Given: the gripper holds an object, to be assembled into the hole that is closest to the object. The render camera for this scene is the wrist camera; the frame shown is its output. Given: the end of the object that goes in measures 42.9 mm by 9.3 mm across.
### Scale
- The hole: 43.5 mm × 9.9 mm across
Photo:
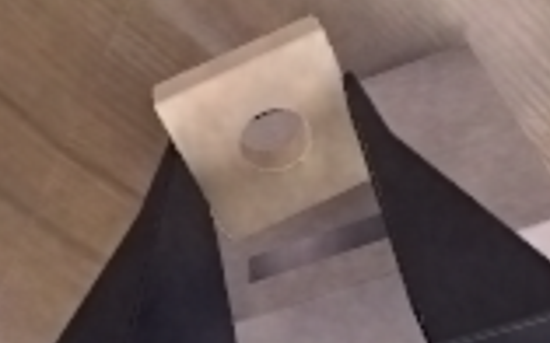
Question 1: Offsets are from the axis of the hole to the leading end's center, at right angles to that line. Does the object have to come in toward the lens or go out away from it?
in
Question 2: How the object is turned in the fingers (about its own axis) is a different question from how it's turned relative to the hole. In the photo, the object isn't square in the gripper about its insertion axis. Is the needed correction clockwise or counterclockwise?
Clockwise
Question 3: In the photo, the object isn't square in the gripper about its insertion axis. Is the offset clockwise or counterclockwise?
Counterclockwise
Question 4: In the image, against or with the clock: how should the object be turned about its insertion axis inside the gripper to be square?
with the clock
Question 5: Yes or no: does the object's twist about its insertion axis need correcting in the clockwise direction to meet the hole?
Yes
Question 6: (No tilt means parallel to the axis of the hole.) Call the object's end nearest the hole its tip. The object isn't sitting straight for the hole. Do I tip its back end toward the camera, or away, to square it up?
Away
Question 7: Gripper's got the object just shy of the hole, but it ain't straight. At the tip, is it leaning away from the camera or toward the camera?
Away
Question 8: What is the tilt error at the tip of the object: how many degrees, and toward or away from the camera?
4° away from the camera
